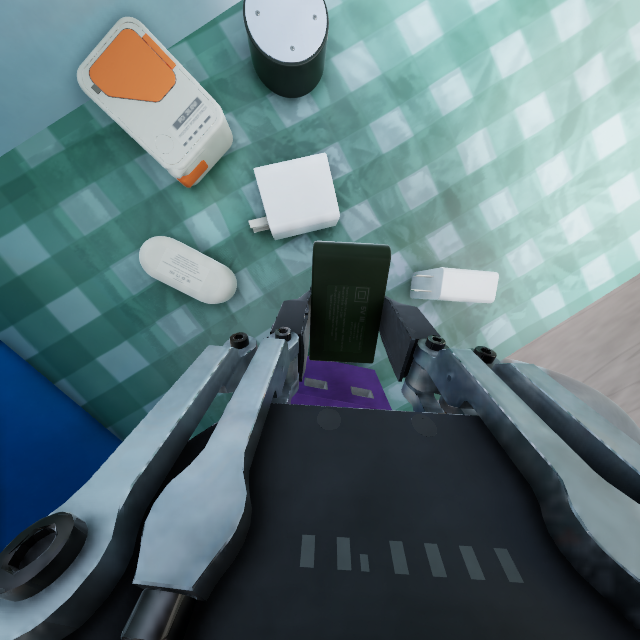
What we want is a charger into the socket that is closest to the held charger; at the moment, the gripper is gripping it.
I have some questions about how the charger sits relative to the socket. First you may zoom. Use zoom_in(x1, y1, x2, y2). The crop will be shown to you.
zoom_in(270, 290, 410, 430)
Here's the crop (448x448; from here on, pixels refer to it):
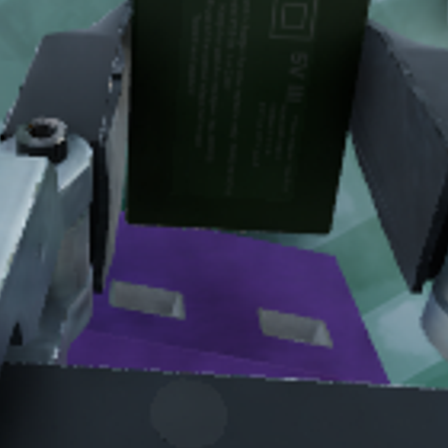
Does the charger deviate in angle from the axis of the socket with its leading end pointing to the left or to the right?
right
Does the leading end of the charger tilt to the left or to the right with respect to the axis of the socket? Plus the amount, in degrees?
12° right
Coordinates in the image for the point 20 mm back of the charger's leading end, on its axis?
(219, 144)
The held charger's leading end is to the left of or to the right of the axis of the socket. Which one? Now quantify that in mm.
8.7 mm right
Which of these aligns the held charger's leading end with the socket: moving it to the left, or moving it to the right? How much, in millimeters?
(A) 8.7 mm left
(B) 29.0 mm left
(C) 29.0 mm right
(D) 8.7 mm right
A
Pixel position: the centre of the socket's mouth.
(147, 299)
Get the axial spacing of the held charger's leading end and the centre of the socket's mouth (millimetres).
24.3
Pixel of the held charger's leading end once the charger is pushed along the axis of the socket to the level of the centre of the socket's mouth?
(183, 306)
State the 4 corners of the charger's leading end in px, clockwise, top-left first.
(181, 215), (242, 218), (245, 234), (181, 230)
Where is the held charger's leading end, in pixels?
(212, 224)
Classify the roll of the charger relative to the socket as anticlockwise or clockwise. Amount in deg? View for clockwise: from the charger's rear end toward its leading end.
3° clockwise
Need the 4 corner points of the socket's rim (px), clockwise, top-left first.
(115, 281), (178, 293), (180, 317), (114, 304)
